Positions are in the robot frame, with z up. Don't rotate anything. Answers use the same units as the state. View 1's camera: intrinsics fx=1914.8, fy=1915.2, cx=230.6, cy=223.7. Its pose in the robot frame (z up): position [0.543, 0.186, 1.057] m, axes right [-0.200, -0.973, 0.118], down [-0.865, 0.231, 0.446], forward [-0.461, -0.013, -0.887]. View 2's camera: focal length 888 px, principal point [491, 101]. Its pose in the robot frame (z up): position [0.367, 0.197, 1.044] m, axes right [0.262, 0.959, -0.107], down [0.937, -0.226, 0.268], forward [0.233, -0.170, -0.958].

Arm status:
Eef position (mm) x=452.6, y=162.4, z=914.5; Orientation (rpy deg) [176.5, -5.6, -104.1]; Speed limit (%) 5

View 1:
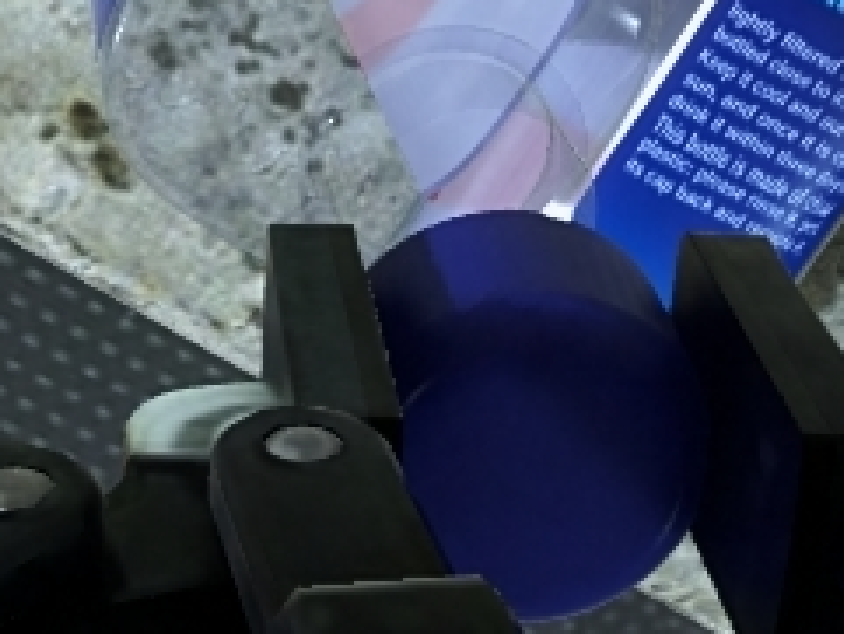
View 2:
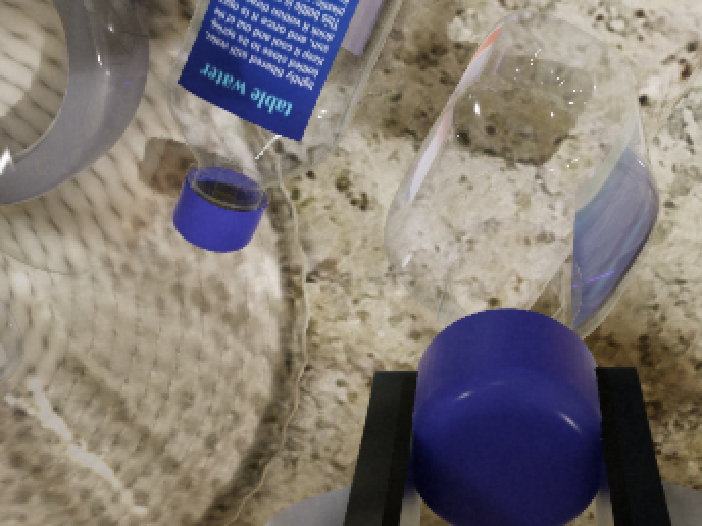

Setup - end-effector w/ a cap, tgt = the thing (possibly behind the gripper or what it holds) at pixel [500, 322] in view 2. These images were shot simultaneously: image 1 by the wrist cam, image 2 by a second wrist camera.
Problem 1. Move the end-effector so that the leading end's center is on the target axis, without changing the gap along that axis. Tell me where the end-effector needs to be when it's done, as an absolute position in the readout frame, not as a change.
x=453.5, y=158.4, z=914.5
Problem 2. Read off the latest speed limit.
5%
